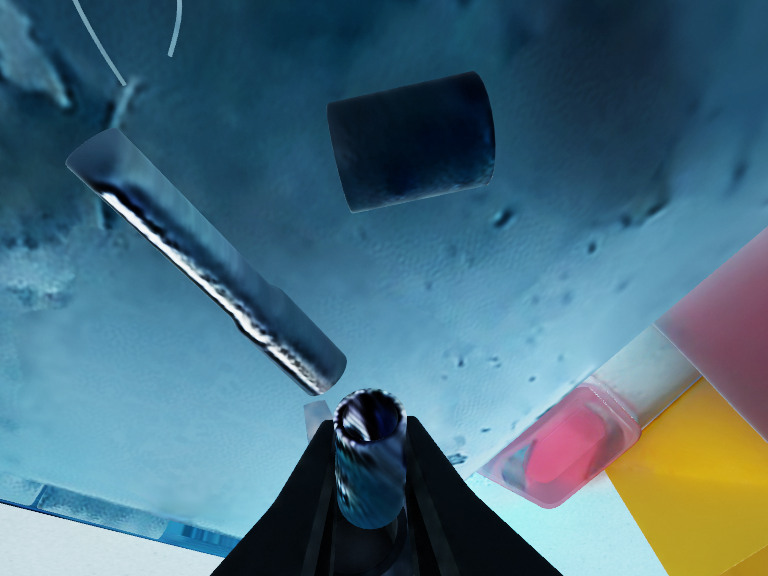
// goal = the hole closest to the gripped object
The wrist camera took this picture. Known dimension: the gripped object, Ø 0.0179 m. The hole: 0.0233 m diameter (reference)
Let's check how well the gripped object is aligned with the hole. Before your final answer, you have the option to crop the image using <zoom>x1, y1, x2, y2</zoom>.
<zoom>240, 266, 550, 576</zoom>
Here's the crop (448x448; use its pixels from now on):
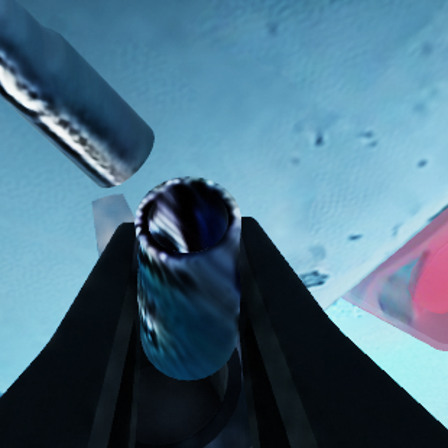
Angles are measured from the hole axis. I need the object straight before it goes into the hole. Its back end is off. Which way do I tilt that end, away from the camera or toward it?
Away from the camera.
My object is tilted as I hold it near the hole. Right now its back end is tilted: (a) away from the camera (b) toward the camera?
b
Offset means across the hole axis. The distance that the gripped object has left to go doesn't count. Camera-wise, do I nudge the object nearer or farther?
nearer
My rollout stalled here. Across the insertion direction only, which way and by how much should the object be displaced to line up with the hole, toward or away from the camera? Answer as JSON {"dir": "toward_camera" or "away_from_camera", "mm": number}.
{"dir": "toward_camera", "mm": 5.7}
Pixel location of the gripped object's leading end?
(189, 329)
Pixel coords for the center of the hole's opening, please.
(162, 371)
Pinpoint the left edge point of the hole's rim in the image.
(96, 376)
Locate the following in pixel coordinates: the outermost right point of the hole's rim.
(227, 367)
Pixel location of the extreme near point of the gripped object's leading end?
(192, 381)
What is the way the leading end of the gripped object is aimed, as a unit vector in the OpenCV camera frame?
[-0.01, 0.83, 0.56]
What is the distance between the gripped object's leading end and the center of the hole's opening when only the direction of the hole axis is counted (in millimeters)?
3.0
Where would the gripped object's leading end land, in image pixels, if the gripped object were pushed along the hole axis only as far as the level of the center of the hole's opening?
(189, 339)
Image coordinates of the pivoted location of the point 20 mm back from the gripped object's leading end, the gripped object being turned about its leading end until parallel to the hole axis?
(188, 257)
